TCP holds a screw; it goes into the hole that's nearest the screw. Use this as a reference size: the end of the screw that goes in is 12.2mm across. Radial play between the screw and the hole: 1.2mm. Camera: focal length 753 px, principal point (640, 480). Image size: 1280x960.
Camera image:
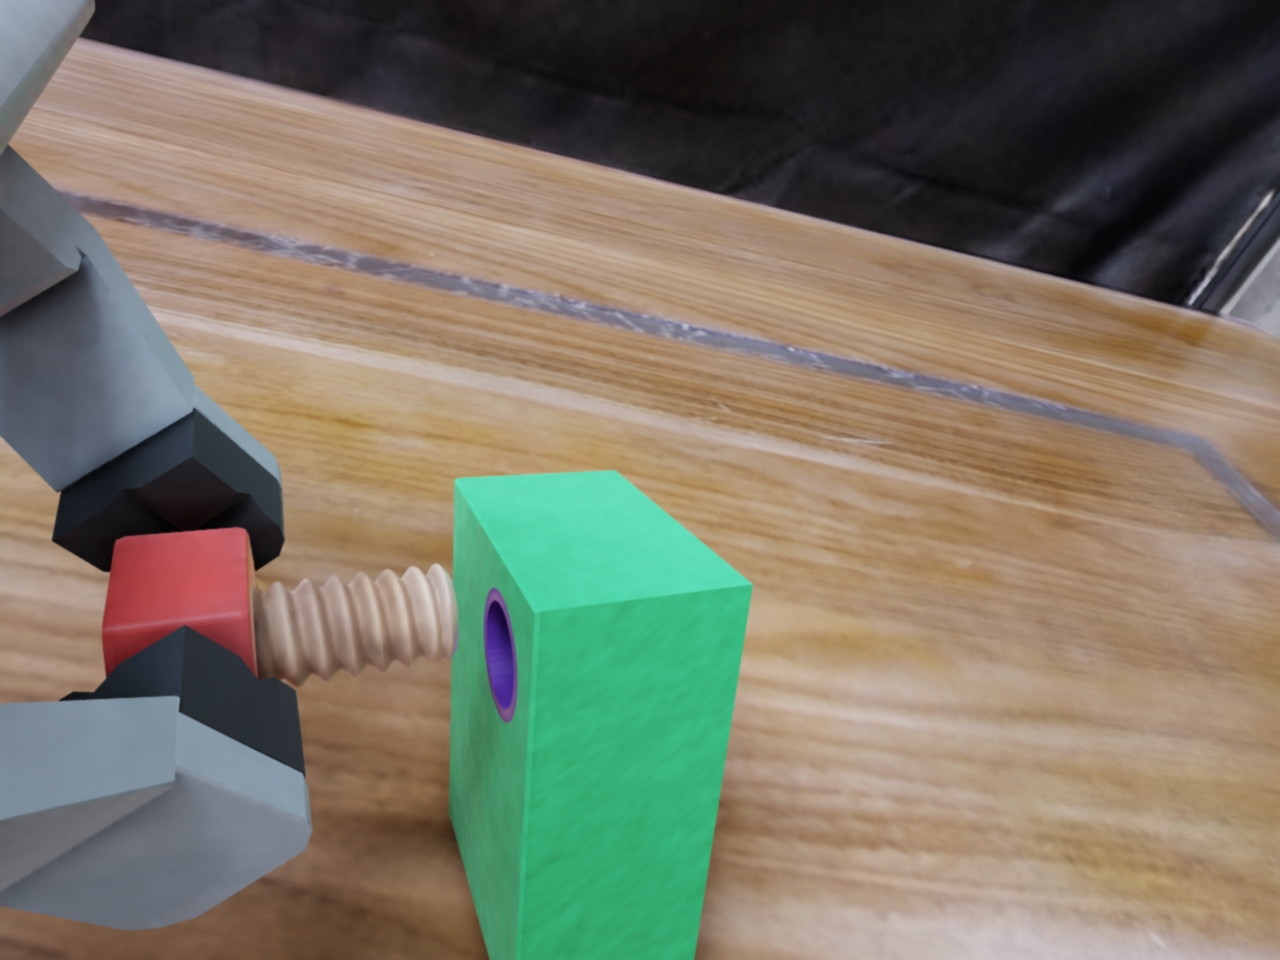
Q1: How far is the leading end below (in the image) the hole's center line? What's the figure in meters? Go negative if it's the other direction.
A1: -0.006

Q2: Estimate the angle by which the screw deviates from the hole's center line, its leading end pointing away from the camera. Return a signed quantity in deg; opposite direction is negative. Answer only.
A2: 1
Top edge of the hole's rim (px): (494, 600)
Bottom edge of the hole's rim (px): (504, 709)
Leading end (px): (449, 611)

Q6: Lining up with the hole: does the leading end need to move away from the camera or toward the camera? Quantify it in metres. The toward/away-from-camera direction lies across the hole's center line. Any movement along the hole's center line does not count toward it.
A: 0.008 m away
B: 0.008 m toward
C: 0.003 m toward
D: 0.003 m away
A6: A
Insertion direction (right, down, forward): [0.91, -0.05, 0.42]

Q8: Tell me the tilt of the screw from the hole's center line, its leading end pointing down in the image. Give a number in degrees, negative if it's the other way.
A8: -1
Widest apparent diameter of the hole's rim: 110 px
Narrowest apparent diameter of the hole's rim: 25 px
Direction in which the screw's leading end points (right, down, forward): [0.90, -0.07, 0.44]
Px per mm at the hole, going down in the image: 7.5
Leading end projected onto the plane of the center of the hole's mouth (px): (508, 604)
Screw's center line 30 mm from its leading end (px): (166, 651)
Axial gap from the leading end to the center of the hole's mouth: 0.007 m
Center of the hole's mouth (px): (499, 654)
